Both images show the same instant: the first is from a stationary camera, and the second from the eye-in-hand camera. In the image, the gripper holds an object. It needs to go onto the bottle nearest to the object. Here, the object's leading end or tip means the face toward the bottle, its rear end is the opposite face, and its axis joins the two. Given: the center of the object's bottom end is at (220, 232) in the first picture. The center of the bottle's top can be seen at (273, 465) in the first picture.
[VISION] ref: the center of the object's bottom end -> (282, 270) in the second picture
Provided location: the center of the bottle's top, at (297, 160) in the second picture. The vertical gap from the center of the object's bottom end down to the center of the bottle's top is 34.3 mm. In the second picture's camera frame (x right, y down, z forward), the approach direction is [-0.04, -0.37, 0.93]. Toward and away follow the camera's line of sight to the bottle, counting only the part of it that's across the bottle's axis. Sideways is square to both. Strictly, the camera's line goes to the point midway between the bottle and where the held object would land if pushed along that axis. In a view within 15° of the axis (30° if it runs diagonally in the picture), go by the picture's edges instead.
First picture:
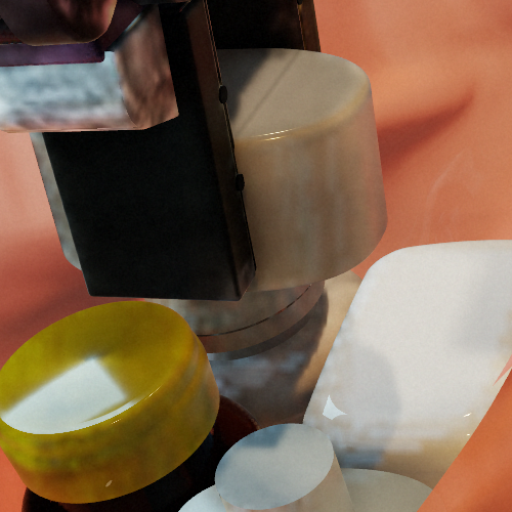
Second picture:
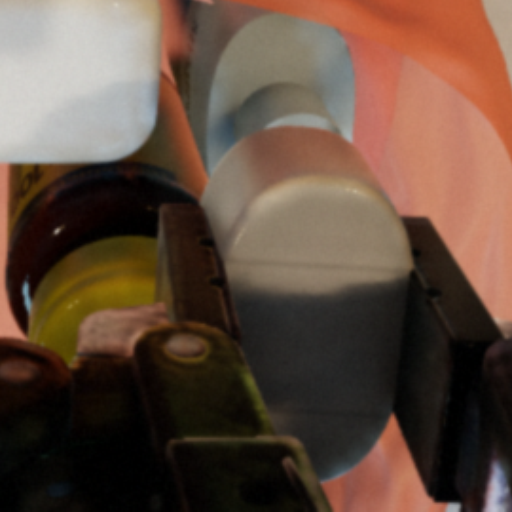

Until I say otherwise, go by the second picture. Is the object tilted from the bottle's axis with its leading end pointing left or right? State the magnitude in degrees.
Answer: 0 degrees
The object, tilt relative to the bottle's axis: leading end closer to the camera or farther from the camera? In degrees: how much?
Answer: Farther, 7 degrees
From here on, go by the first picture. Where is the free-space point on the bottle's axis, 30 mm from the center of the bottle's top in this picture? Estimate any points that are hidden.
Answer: (210, 302)
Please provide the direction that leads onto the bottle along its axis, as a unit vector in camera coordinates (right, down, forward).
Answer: [0.32, 0.73, 0.60]
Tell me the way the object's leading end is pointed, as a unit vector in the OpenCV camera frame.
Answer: [0.20, 0.76, 0.62]
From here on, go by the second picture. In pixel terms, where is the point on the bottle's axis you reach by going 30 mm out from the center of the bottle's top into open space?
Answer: (341, 250)
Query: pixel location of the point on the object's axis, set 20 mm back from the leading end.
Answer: (307, 337)
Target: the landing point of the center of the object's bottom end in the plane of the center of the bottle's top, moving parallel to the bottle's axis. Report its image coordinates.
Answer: (241, 163)
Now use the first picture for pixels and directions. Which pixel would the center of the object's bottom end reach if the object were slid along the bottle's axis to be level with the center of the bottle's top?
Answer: (288, 419)
